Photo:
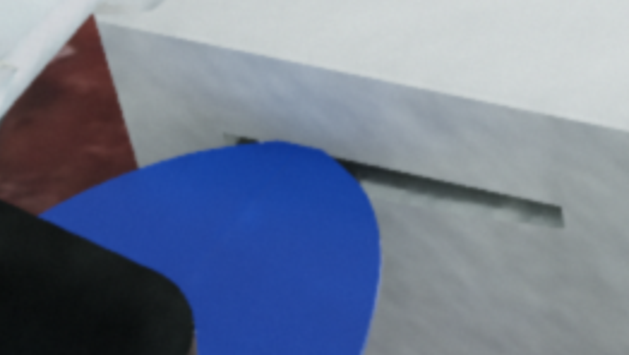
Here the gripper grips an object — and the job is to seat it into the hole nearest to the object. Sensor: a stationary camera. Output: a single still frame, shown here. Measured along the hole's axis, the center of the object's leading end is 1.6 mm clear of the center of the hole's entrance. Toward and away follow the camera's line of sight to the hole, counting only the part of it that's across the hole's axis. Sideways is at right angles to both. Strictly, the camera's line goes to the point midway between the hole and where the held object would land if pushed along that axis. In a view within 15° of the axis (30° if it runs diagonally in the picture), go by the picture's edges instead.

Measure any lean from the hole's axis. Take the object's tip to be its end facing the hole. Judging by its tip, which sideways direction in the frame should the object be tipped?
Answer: Left
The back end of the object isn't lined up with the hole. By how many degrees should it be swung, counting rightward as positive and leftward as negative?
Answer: +3°
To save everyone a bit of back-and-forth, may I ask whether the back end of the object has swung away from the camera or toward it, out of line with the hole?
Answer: Toward
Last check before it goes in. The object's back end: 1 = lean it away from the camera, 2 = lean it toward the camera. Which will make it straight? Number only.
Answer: 1
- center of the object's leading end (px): [300, 148]
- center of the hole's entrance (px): [392, 185]
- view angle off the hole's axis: 53°
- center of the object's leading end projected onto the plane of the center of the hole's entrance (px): [307, 140]
